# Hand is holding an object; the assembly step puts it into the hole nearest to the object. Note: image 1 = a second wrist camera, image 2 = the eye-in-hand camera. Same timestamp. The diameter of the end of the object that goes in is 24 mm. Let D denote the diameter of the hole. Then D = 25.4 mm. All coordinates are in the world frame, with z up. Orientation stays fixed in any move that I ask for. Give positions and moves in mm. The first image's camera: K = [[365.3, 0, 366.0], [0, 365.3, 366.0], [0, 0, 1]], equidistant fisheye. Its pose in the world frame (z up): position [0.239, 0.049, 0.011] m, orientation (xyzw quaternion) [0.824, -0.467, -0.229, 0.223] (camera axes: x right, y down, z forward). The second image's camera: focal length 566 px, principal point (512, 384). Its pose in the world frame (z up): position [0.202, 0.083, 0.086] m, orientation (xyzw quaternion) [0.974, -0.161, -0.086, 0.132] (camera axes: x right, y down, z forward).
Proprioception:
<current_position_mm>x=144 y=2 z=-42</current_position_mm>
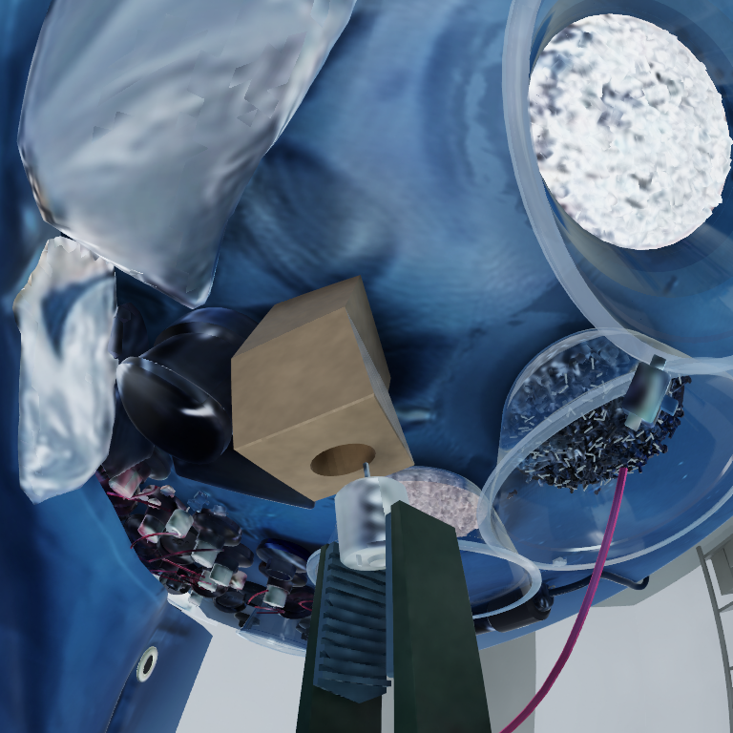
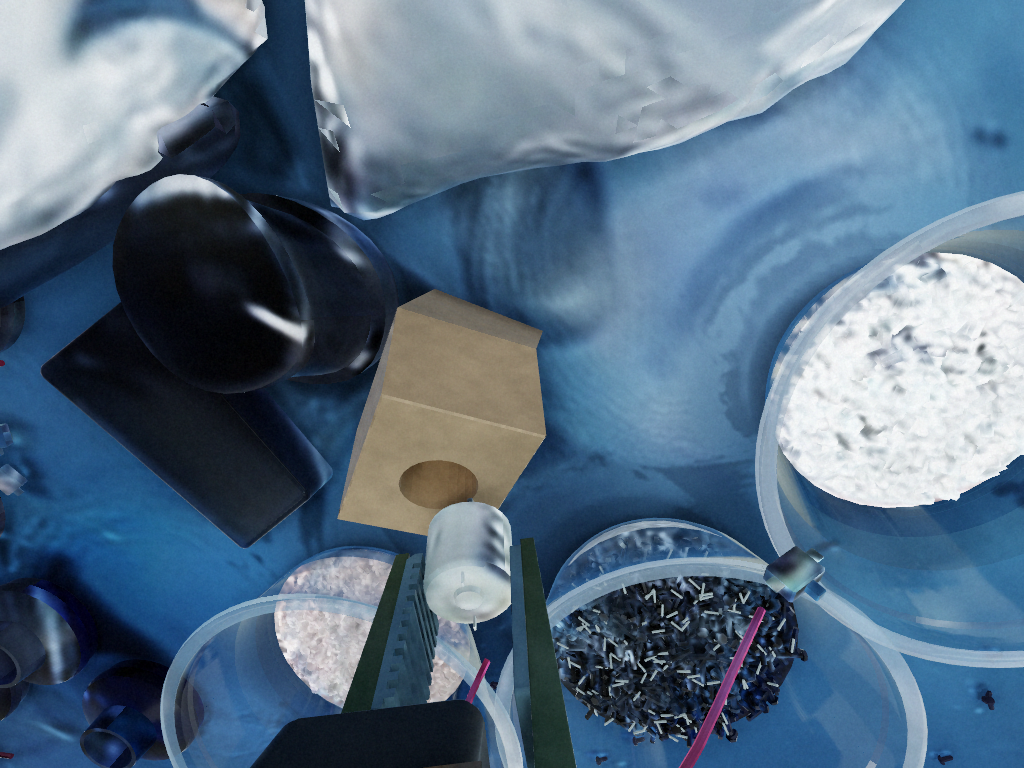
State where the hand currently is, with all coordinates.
x=144 y=2 z=-42
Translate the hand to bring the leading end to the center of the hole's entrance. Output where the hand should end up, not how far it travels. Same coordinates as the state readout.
x=134 y=7 z=-47
